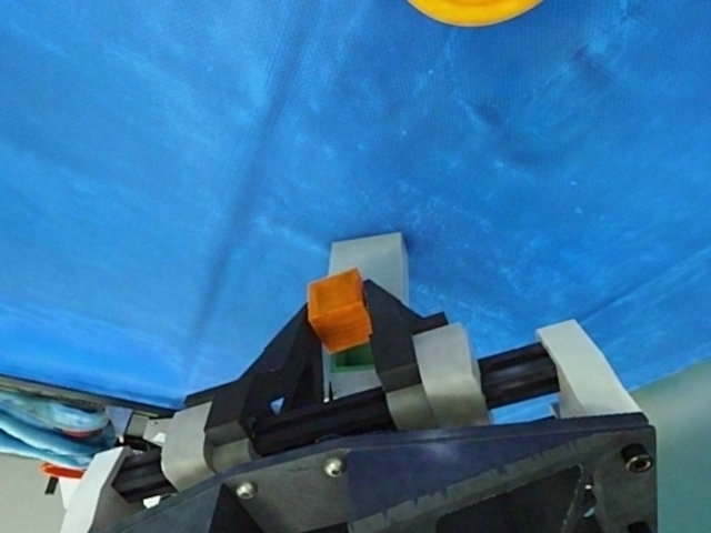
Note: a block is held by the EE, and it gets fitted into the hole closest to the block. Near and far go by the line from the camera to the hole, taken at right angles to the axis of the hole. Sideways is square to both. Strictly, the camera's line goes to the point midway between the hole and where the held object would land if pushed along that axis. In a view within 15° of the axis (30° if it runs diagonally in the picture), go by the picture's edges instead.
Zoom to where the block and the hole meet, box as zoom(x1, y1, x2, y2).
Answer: zoom(270, 270, 450, 450)
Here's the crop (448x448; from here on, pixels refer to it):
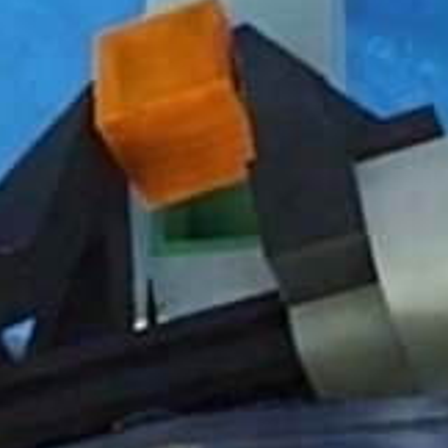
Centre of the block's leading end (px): [204, 143]
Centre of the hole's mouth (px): [225, 184]
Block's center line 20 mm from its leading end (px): [167, 72]
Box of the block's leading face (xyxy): [141, 81, 274, 211]
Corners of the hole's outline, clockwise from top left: [173, 139], [285, 127], [283, 233], [163, 243]
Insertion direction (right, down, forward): [0.27, 0.63, 0.72]
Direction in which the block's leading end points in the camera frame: [0.33, 0.74, 0.59]
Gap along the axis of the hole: 27.1 mm
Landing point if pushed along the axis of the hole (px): [239, 210]
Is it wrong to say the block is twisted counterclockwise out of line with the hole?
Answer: No
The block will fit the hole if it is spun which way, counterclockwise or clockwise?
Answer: clockwise
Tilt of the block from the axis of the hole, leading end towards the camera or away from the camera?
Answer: Towards
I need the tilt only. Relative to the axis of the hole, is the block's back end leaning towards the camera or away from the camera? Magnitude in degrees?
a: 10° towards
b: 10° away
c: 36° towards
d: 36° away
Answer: b
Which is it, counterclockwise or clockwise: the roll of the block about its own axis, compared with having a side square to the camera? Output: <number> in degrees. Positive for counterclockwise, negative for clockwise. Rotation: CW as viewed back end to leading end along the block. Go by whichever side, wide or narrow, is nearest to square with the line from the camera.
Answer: -14
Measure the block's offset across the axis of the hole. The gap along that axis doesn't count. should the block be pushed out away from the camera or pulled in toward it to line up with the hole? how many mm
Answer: pushed out away from the camera, 7.7 mm
